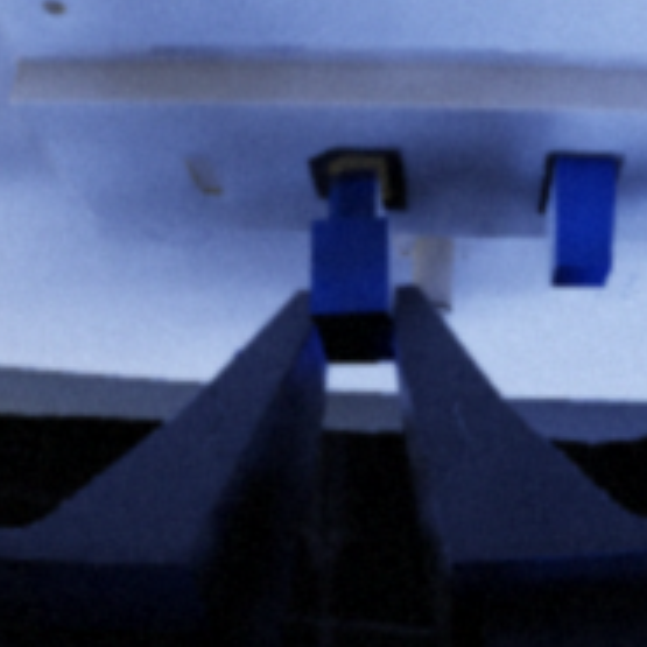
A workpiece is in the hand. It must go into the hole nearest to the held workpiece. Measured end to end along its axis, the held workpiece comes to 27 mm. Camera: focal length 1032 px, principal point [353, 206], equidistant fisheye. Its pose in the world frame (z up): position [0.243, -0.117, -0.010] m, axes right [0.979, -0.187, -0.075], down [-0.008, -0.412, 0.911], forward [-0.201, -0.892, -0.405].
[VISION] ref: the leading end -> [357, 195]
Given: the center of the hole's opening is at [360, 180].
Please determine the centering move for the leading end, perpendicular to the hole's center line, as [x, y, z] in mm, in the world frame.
[0.8, 1.8, 0.0]
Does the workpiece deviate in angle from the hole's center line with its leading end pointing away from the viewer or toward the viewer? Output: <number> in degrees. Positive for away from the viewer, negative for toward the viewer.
7
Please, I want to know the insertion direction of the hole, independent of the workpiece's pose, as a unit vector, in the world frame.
[0.00, 0.00, -1.00]
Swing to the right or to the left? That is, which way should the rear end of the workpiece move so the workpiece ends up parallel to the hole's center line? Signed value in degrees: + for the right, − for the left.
-4
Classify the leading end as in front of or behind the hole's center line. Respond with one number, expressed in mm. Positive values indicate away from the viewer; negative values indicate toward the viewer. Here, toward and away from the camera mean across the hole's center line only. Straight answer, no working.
2
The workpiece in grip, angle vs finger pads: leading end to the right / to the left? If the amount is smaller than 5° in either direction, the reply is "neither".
neither
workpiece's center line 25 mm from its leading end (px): [357, 330]
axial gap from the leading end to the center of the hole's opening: 2 mm
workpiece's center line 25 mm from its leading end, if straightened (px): [345, 336]
